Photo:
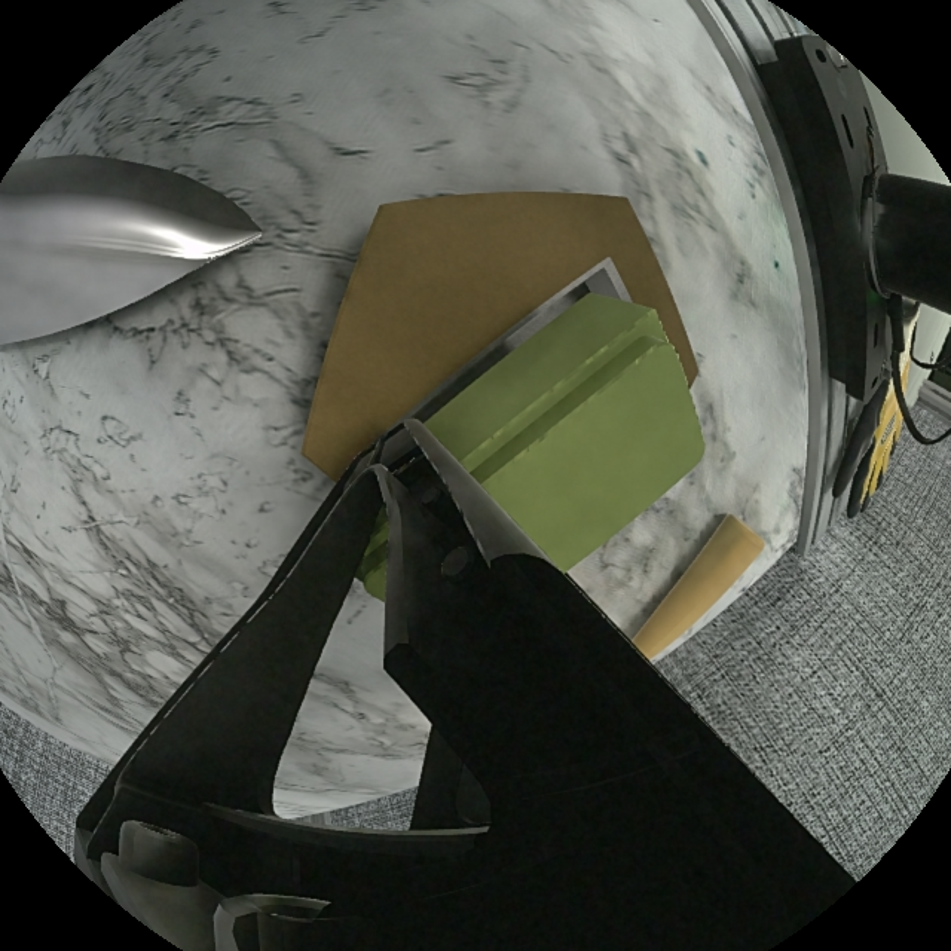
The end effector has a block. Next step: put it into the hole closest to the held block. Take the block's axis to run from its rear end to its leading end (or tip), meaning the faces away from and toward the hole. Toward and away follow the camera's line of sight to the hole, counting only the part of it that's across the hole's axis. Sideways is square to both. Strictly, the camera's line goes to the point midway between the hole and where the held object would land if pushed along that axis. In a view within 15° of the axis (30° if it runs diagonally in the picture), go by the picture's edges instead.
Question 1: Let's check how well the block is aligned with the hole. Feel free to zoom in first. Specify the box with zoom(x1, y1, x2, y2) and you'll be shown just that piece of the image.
zoom(150, 190, 720, 760)
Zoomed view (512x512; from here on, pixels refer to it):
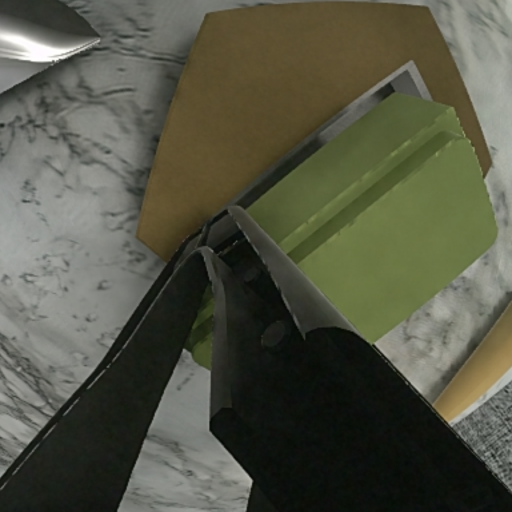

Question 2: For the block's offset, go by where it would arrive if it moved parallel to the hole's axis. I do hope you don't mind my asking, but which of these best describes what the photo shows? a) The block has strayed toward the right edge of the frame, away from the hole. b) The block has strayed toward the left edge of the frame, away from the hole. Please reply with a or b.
b

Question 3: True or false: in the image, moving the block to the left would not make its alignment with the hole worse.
False

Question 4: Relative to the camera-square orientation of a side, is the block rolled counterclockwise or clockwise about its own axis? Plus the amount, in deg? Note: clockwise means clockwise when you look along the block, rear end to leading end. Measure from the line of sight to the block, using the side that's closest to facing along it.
3 deg counterclockwise

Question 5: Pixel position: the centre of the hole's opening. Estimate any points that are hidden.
[344, 189]

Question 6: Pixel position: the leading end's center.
[319, 232]

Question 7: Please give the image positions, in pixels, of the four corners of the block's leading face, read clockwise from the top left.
[167, 278], [395, 90], [446, 196], [257, 344]

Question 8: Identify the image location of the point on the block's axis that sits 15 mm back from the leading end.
[345, 269]

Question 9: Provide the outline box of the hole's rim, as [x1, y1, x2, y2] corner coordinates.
[208, 68, 452, 298]

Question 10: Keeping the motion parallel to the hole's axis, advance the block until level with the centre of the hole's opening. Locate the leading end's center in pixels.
[301, 208]

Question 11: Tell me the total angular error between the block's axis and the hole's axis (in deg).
1
